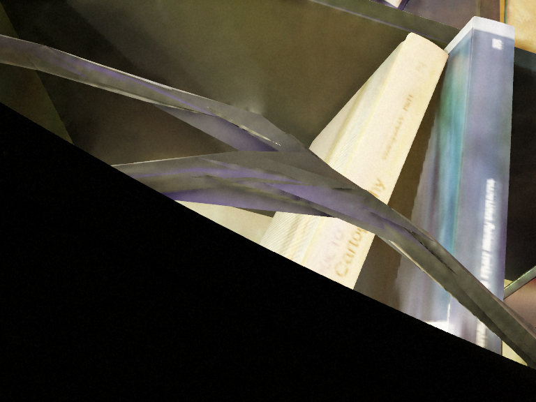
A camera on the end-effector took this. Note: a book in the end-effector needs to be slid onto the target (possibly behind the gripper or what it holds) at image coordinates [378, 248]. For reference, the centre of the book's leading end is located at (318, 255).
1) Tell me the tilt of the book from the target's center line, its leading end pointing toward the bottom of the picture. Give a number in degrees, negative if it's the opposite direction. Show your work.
Leading end at (318, 255)
20 mm back along its center line: (292, 240)
If it were straight, that would be at (289, 247)
The difference has a component of 7.8 px toward the top of the picture
At about 1.5 px/mm, that's 7.8 / 1.5 = 5.2 mm
Its tail end leans asin(5.2 / 20) = 15° that way, so its leading end points toward the bottom of the picture
Final answer: 15
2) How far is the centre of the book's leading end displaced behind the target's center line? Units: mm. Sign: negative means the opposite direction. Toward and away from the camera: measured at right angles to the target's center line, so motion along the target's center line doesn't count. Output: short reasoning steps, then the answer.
Leading end at (318, 255), target at (378, 248)
Gap along the axis ≈ 36.1 mm
Pushed straight on, it lands at (368, 268)
Its miss has a component of 4.6 px away from the viewer
Scale that way ≈ 0.55 px/mm
Offset = 4.6 / 0.55 = 8.4 mm
Final answer: 8.4
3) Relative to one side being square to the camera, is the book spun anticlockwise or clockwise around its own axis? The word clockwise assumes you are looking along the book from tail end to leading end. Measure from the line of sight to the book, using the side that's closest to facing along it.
Anticlockwise
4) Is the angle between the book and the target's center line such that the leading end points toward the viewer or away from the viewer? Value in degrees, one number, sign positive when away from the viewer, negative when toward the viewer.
1
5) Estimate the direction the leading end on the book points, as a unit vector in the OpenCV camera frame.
[0.86, 0.50, 0.09]
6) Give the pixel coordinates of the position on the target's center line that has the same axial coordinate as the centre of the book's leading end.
(326, 234)
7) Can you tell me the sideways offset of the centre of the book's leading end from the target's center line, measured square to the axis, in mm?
16.7
